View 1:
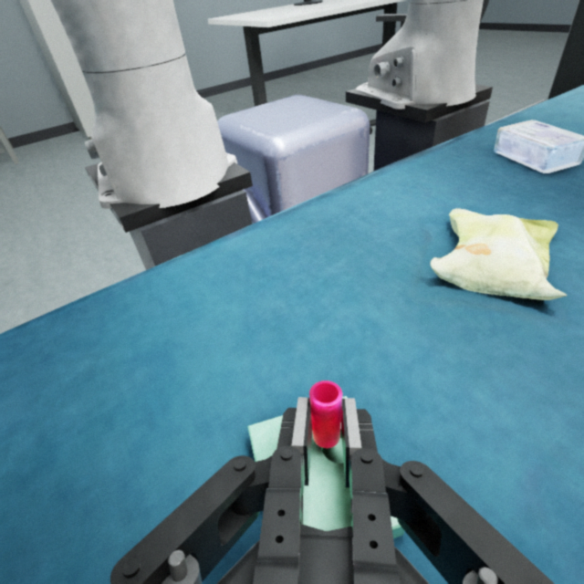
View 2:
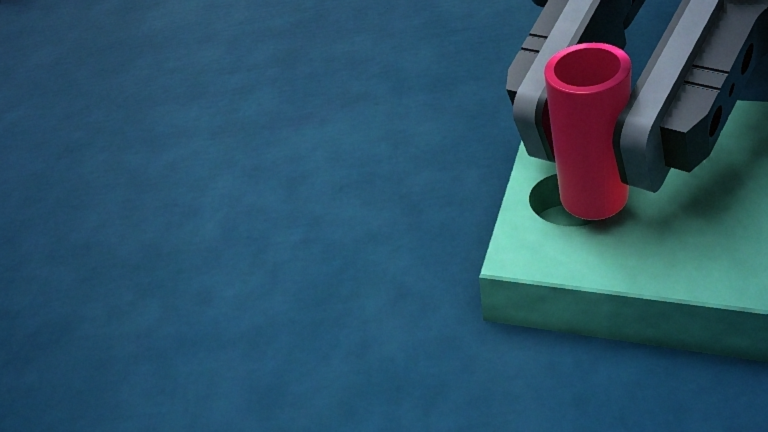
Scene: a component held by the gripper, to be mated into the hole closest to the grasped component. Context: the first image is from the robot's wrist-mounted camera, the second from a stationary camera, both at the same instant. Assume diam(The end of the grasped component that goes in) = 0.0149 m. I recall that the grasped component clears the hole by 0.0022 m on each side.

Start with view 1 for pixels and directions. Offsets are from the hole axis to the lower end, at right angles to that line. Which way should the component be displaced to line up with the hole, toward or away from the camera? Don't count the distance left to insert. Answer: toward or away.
toward
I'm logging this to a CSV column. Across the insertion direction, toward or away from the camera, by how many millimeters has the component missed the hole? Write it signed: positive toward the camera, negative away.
-2.5
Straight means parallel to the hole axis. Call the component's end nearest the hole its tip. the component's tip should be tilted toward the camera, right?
no
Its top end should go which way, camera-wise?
Toward the camera.
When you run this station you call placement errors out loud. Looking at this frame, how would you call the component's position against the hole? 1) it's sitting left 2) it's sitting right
1
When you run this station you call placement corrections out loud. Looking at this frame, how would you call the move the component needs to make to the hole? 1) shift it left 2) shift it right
2
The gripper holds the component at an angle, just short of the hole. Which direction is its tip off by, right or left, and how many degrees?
Left, 2 degrees
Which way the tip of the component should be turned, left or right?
It should be turned to the right.
